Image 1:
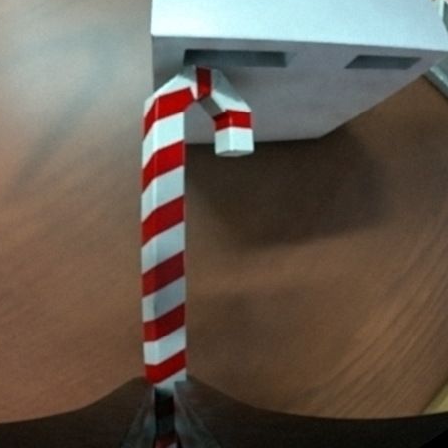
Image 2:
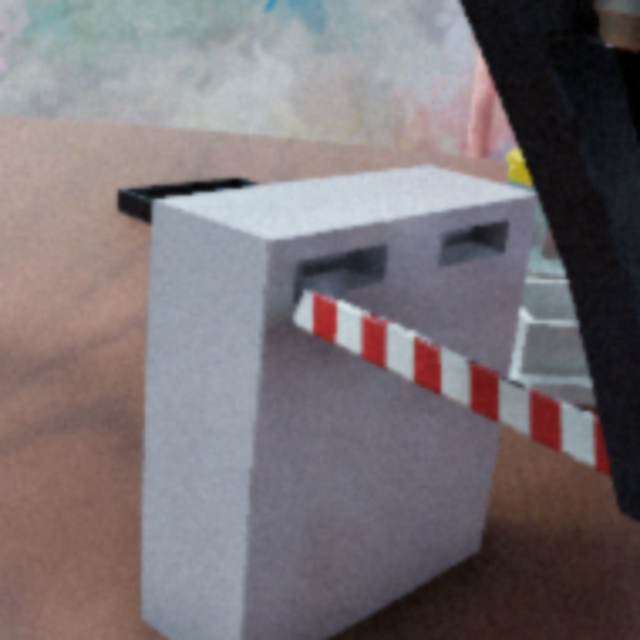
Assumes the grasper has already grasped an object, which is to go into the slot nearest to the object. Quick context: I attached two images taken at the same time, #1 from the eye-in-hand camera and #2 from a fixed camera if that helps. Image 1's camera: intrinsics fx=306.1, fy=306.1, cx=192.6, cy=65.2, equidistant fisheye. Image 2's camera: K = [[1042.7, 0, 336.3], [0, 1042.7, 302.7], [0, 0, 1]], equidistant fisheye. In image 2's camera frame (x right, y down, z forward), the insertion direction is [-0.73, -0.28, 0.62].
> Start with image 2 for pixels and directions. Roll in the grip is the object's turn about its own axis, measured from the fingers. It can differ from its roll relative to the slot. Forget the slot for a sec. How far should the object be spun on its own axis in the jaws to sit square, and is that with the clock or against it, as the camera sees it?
24 degrees against the clock
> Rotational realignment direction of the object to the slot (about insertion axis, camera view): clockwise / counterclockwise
counterclockwise
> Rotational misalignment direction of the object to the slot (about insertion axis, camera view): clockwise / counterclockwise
clockwise
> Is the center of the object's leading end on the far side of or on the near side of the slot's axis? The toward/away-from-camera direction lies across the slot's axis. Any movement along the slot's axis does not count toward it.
near side
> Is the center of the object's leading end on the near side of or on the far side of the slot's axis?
near side
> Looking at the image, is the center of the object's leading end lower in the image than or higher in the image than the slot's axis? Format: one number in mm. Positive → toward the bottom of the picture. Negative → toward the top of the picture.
8.2
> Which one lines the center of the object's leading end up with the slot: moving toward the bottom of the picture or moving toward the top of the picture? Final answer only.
up
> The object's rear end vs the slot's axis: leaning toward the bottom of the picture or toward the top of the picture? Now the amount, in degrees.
3 degrees down
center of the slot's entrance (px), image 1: (240, 58)
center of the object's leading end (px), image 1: (200, 71)
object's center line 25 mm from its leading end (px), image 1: (201, 179)
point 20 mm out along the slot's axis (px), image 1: (249, 145)
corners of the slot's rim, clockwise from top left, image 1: (185, 48), (298, 51), (286, 67), (182, 65)
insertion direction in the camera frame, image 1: [-0.03, -0.89, 0.45]
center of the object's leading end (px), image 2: (311, 308)
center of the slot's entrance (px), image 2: (342, 272)
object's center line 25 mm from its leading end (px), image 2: (416, 356)
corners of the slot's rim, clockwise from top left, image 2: (296, 261), (389, 243), (384, 281), (292, 303)
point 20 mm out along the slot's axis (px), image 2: (426, 301)
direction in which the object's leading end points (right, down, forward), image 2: [-0.71, -0.32, 0.62]
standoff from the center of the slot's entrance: 0.9 mm
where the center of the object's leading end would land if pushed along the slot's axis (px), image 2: (308, 307)
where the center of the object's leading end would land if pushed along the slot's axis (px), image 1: (199, 68)
